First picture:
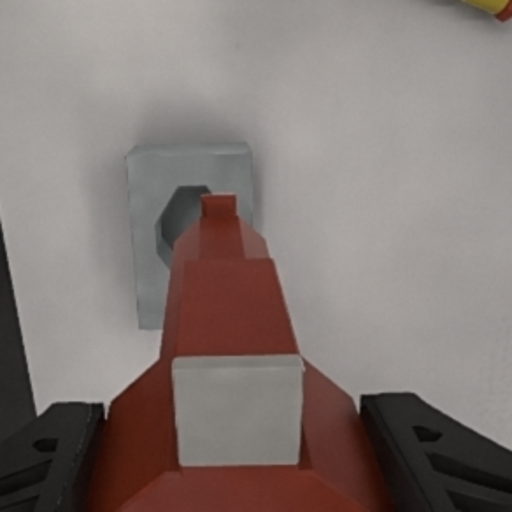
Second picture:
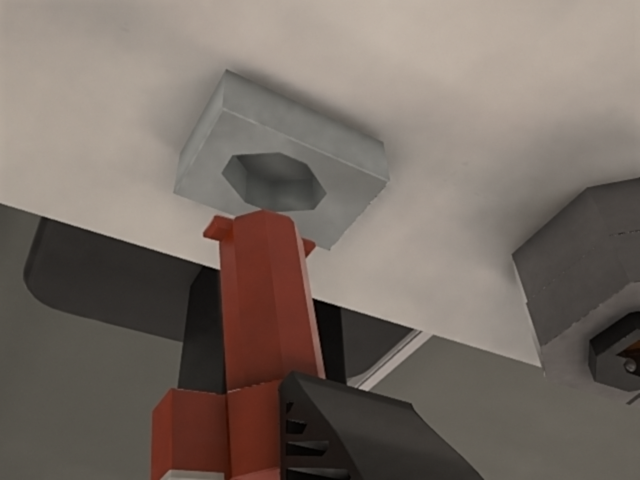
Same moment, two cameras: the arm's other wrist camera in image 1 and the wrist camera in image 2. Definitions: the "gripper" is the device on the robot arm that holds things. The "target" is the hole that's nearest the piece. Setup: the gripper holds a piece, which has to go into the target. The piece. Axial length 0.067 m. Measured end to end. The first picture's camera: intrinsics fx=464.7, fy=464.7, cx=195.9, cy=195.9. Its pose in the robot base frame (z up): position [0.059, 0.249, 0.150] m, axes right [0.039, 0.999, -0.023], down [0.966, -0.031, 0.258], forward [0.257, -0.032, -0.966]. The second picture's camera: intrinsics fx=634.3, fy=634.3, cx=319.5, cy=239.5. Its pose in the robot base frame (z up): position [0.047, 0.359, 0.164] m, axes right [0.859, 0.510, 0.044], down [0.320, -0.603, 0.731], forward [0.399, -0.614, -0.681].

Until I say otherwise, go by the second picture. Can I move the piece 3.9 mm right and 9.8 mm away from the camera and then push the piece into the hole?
No. Swing the piece's tail end 6° left and 3° toward the camera, pivoting on its leading end. Then make that move, and slide it straight in.
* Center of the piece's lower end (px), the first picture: (219,250)
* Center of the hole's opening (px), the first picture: (194,238)
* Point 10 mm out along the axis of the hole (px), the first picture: (193,250)
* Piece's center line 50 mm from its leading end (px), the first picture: (231,434)
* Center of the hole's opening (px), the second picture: (275,183)
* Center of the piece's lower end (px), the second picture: (260,233)
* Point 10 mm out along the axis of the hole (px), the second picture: (274,206)
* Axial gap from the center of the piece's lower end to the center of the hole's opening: 30.3 mm
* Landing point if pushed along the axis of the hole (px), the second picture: (262,158)
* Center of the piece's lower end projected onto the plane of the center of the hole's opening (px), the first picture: (217,212)
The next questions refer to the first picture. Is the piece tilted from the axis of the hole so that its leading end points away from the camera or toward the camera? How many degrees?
Toward, 7°
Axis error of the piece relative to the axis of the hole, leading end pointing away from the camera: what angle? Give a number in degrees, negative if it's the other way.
-7
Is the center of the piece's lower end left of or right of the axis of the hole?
Right
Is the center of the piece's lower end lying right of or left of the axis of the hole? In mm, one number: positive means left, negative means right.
-6.6
